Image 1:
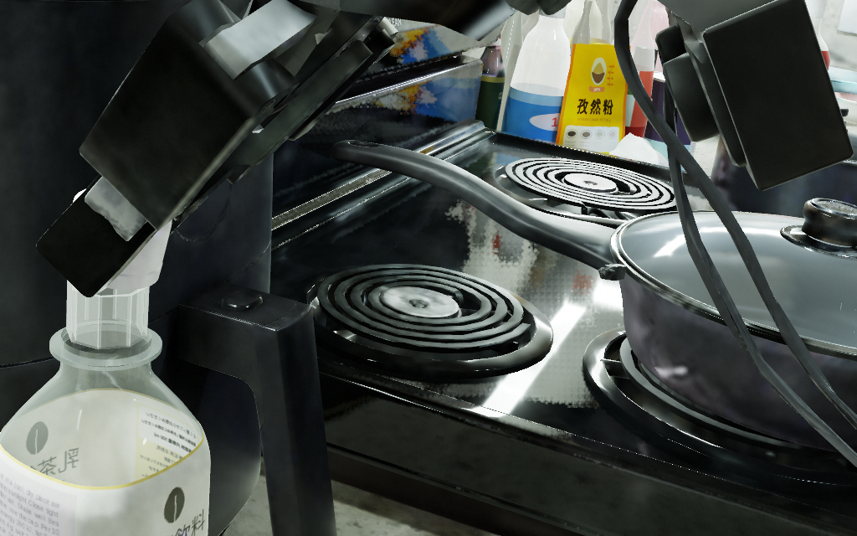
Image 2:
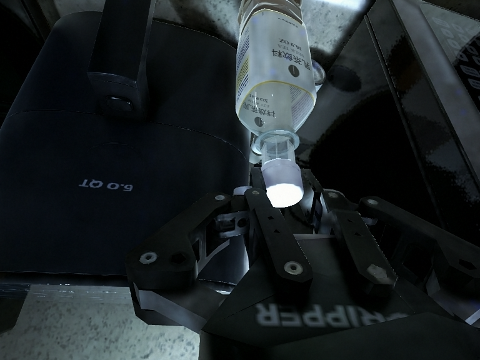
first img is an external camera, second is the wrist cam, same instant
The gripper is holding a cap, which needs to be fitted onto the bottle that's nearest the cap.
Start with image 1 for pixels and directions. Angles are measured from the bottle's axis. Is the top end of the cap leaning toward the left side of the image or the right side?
Right side
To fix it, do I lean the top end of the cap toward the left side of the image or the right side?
Left side
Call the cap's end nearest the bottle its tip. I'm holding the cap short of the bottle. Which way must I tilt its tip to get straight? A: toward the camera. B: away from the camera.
A
